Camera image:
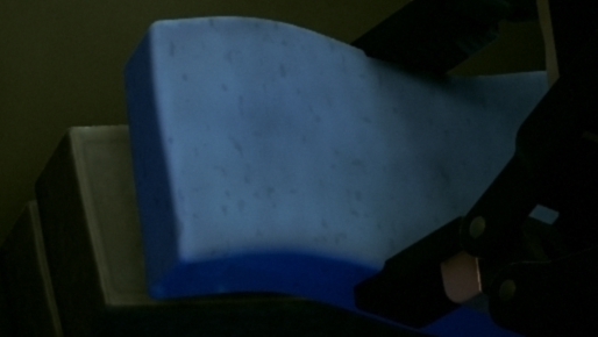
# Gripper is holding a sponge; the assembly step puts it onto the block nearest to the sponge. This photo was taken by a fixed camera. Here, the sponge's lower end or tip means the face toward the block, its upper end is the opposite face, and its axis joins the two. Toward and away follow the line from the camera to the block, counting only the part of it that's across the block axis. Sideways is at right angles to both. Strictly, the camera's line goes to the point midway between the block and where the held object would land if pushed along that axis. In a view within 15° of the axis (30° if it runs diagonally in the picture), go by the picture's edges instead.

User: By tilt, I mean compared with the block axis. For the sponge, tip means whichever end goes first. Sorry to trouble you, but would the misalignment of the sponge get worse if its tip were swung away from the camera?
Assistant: No
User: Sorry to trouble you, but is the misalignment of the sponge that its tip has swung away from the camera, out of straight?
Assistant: No
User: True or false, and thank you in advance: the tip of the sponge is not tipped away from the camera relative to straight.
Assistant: True
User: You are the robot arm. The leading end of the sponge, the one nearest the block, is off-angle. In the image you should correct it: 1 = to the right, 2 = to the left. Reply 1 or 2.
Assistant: 1
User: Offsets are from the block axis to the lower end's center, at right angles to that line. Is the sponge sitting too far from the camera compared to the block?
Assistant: No
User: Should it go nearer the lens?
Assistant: No
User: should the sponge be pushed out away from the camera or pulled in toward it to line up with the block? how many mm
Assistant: pushed out away from the camera, 1 mm
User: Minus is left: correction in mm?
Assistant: -2 mm
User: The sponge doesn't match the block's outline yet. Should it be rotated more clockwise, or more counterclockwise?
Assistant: It should be rotated more counterclockwise.
